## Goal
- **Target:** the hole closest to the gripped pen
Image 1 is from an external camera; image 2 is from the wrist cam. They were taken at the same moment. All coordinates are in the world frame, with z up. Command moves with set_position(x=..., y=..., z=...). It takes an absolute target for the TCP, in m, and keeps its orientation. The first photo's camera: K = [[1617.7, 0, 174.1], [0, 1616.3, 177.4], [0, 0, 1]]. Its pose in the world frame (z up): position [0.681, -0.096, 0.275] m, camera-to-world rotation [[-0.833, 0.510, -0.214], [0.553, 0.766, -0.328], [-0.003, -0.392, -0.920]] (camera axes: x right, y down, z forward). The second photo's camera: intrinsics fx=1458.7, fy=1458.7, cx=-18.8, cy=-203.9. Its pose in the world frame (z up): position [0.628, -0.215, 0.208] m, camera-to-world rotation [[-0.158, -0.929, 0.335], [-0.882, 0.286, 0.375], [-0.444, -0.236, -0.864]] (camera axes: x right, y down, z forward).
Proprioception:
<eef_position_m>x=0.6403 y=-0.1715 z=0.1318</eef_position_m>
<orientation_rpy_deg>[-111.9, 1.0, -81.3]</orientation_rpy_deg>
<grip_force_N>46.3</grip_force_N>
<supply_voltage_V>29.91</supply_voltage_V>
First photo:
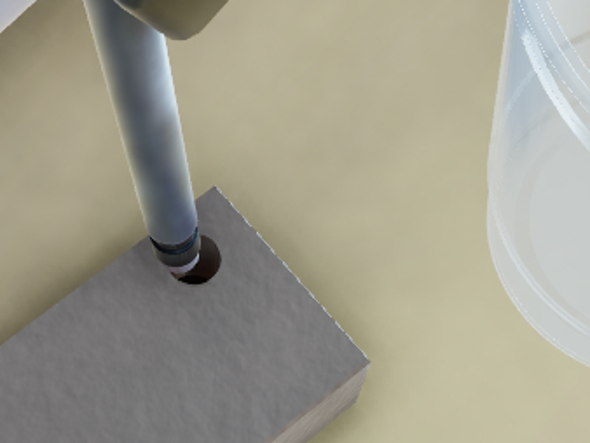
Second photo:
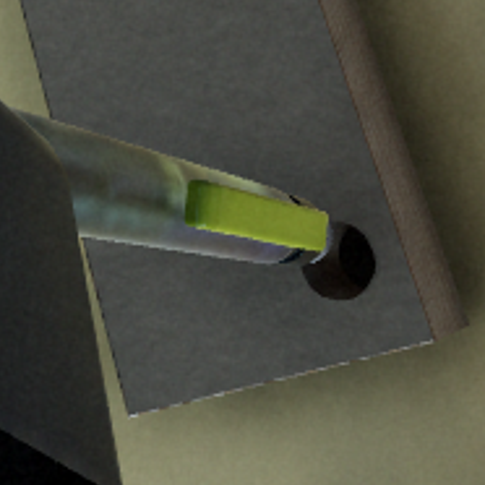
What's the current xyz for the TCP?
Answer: x=0.6403 y=-0.1715 z=0.1318
